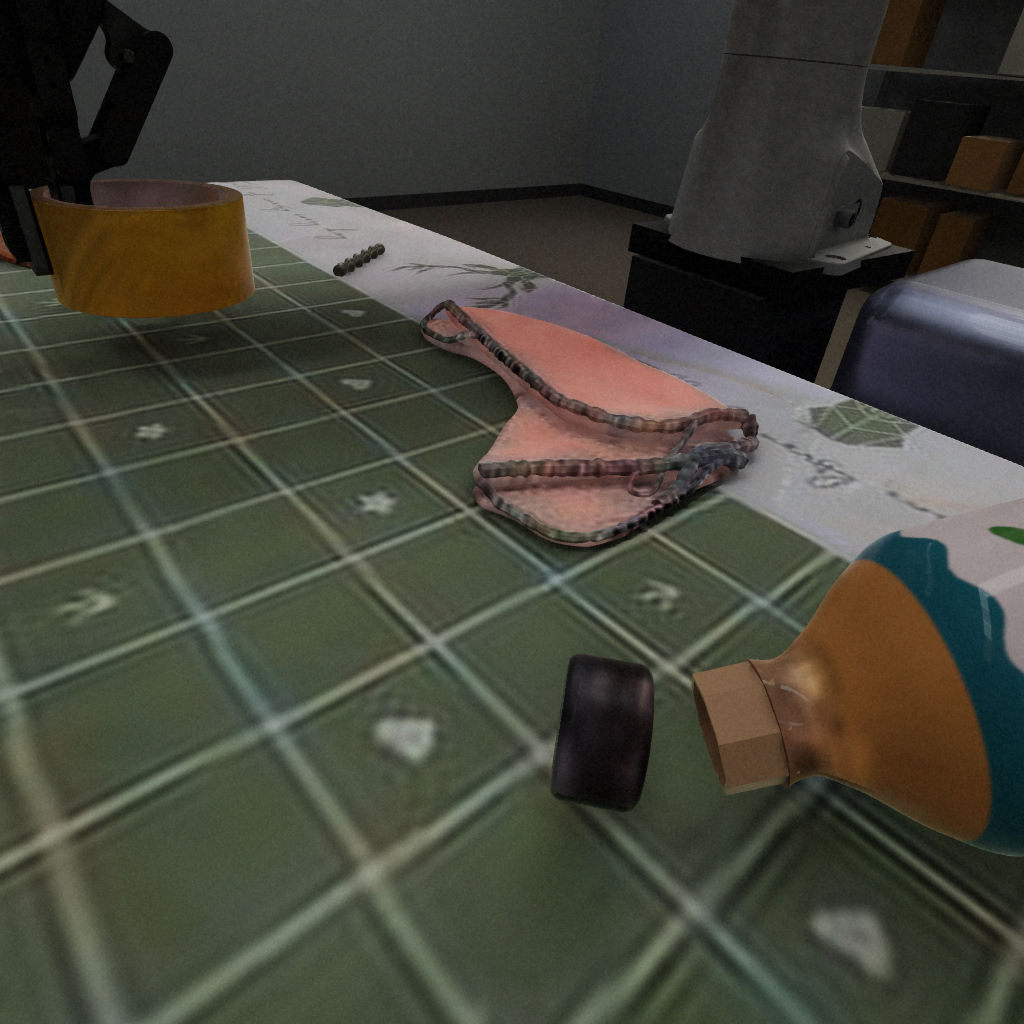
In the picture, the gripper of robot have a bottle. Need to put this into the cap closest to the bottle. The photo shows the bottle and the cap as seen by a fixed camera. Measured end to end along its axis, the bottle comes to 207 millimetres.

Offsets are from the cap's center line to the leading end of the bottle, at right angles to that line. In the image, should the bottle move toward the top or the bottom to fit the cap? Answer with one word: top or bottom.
bottom
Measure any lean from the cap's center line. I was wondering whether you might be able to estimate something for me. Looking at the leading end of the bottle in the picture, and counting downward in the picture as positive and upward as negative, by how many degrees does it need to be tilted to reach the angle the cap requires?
-22°
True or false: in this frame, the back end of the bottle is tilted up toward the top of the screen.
True
